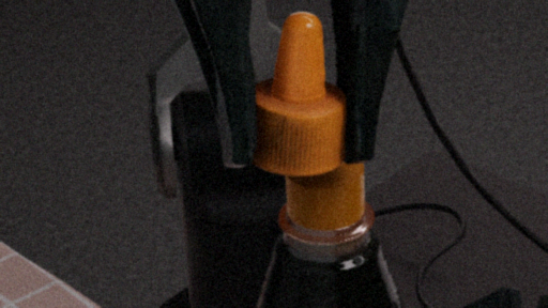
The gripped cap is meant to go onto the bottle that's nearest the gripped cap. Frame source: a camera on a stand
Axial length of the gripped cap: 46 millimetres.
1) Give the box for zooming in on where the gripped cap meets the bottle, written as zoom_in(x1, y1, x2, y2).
zoom_in(110, 0, 410, 300)
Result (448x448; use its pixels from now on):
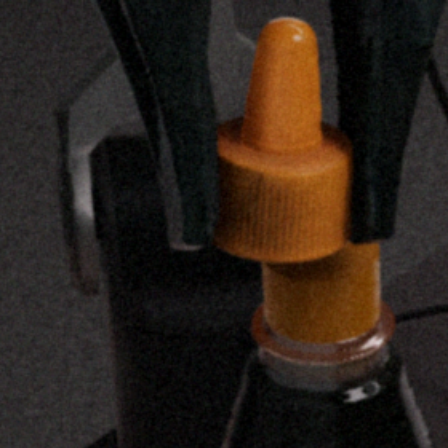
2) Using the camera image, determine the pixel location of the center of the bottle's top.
(320, 250)
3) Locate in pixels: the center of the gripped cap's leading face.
(275, 227)
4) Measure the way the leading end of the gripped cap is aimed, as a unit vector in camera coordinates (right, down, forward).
[-0.06, 0.89, 0.46]
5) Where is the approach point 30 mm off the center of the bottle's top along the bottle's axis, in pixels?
(317, 127)
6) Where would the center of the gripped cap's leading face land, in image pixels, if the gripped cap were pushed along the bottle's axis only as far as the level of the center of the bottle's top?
(277, 278)
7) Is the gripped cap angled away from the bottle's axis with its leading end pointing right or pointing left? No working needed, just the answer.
Left
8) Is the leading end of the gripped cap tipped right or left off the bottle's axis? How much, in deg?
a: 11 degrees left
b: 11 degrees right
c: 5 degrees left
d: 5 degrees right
c
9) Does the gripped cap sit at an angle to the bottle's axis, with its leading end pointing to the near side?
Yes
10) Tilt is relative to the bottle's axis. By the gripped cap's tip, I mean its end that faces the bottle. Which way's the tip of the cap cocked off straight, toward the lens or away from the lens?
Toward
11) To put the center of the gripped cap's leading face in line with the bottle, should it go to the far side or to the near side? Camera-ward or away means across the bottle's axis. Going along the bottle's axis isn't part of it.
Far side
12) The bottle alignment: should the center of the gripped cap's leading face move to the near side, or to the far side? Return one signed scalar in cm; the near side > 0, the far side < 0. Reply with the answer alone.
-1.07
